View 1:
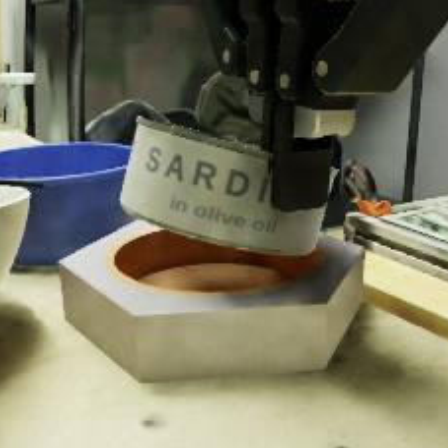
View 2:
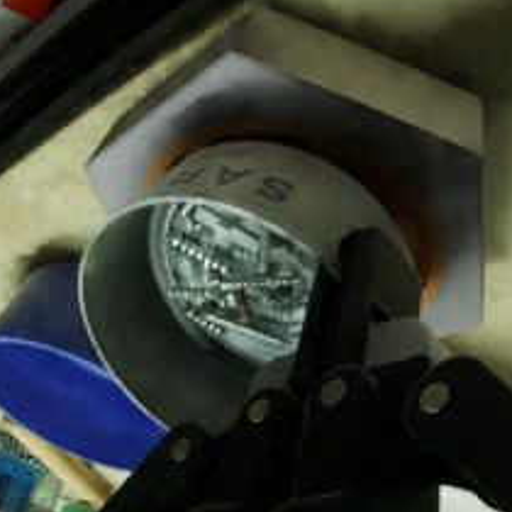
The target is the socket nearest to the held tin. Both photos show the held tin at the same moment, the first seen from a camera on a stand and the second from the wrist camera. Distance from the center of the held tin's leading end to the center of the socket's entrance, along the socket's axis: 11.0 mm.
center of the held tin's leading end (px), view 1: (216, 226)
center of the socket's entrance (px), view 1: (215, 253)
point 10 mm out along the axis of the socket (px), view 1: (214, 229)
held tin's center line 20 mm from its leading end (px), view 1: (229, 178)
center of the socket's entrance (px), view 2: (287, 250)
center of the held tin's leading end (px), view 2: (276, 275)
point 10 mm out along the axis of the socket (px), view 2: (278, 275)
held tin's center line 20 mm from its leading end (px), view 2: (246, 317)
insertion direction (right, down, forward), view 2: [0.21, -0.66, 0.72]
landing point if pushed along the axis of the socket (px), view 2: (285, 247)
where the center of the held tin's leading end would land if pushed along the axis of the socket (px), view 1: (217, 252)

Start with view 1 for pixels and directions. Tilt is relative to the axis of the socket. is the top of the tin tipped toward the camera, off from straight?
no

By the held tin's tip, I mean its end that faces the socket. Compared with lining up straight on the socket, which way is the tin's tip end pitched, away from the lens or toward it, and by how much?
Toward the lens, 8°

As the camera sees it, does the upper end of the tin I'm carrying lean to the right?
Yes

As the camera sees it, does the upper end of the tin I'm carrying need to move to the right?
No

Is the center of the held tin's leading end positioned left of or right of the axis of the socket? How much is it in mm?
0.9 mm right
